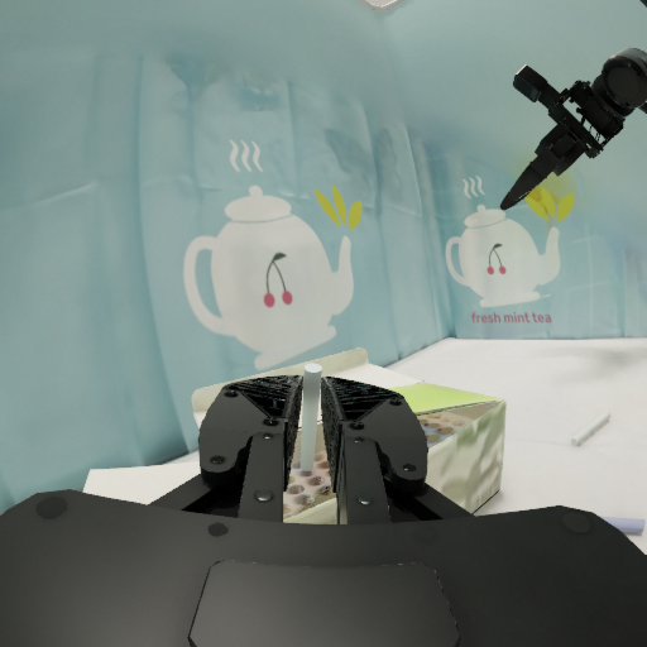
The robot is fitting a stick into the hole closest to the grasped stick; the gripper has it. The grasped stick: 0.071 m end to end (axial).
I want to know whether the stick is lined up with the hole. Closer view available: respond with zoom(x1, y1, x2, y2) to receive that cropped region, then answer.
zoom(240, 400, 370, 530)
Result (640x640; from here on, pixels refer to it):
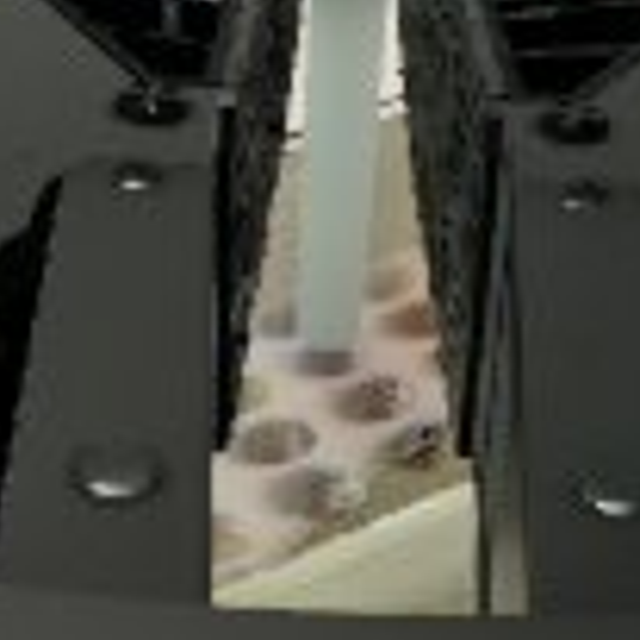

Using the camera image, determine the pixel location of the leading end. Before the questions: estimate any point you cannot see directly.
x=328, y=329

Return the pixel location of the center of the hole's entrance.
x=335, y=358

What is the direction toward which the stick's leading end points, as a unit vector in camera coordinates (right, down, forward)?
[-0.07, 0.92, 0.39]

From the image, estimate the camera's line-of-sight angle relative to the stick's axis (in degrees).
42°

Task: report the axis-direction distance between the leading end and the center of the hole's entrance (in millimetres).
4.5 mm

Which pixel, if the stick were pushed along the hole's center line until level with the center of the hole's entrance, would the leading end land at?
x=334, y=359

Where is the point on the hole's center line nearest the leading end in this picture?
x=329, y=328

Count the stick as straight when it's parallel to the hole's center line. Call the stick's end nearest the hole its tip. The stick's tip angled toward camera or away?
away

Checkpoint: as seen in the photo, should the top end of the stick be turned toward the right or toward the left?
left

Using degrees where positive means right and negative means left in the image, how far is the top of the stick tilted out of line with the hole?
10°

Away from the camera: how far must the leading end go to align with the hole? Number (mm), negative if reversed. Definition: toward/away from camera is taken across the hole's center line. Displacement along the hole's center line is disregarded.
0.1
